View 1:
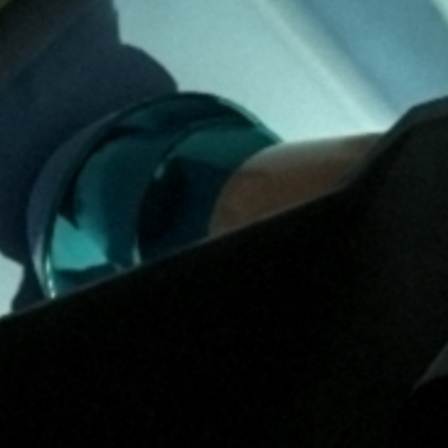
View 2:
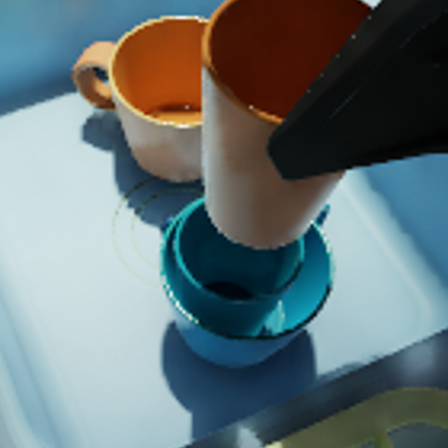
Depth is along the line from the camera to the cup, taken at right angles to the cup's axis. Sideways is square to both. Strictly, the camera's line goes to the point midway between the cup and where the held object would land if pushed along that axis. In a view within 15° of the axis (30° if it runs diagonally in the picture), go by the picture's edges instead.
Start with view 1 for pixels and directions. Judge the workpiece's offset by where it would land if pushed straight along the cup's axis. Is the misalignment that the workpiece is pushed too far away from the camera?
No
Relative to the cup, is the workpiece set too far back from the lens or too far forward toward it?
Too far forward toward the lens, 3.5 mm.
